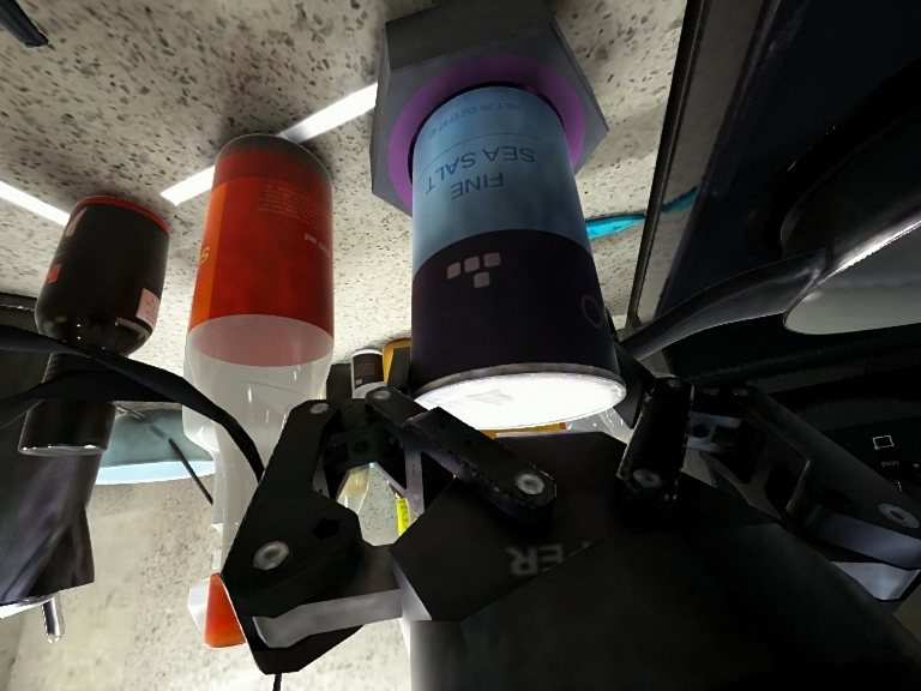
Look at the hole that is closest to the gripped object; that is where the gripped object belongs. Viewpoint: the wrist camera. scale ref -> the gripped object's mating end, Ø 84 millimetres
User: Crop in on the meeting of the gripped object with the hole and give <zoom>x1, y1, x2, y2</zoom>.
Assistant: <zoom>250, 0, 780, 530</zoom>
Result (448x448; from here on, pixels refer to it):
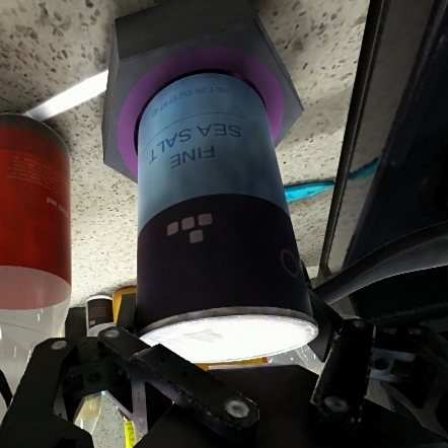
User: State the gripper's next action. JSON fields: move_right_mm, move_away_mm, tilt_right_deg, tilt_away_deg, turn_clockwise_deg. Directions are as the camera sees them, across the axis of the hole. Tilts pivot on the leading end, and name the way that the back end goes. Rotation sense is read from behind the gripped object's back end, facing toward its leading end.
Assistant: {"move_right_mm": -1.2, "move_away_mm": 1.9, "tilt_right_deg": 5, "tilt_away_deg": 2, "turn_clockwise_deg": 0}
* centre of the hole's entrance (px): (200, 138)
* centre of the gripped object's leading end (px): (202, 140)
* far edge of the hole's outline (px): (210, 182)
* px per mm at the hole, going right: 1.5
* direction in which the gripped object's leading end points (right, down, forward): [-0.05, -0.92, 0.40]
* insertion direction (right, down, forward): [-0.14, -0.92, 0.38]
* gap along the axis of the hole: 4.1 mm
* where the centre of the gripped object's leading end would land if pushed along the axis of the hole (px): (201, 135)
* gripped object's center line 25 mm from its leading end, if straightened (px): (209, 169)
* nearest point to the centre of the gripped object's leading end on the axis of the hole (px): (201, 142)
